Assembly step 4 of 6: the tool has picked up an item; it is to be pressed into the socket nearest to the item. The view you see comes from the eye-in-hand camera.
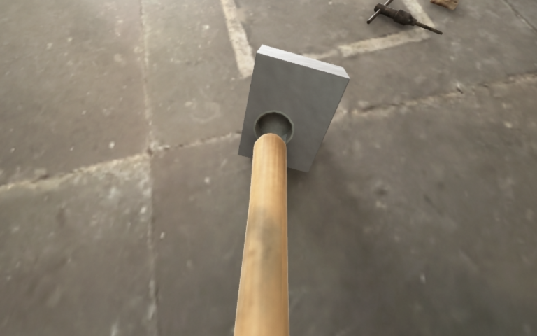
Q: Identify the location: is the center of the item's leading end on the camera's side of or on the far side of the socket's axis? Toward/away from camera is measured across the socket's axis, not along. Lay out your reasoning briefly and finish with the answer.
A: Leading end at [269, 142], socket at [273, 129]
Gap along the axis ≈ 3.8 mm
Pushed straight in, it lands at [270, 140]
Its miss has a component of 11.3 px away from the camera
Scale that way ≈ 1.01 px/mm
Offset = 11.3 / 1.01 = 11.2 mm
Final answer: far side

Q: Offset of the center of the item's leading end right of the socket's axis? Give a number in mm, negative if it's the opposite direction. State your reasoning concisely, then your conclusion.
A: Leading end at [269, 142], socket at [273, 129]
Gap along the axis ≈ 3.8 mm
Pushed straight in, it lands at [270, 140]
Its miss has a component of 1.0 px left
Scale that way ≈ 1.15 px/mm
Offset = 1.0 / 1.15 = 0.9 mm
Final answer: -0.9

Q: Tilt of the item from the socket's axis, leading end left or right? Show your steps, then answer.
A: Leading end at [269, 142]
50 mm back along its center line: [270, 188]
If it were straight, that would be at [262, 179]
The difference has a component of 9.4 px right
At about 1.4 px/mm, that's 9.4 / 1.4 = 6.7 mm
Its rear end leans asin(6.7 / 50) = 8° that way, so its leading end points left
Final answer: left

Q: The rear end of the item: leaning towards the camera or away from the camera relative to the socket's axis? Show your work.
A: If it were straight, the item would be seen about 31° from end-on
It's seen about 41° from end-on
Its rear end leans 41 - 31 = 10° away from the camera, so its leading end points towards the camera
Final answer: away
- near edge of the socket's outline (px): [276, 112]
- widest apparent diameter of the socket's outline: 37 px
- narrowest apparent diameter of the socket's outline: 33 px
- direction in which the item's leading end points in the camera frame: [0.00, -0.74, 0.67]
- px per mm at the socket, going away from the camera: 1.0
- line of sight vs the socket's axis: 28°
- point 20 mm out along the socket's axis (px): [271, 141]
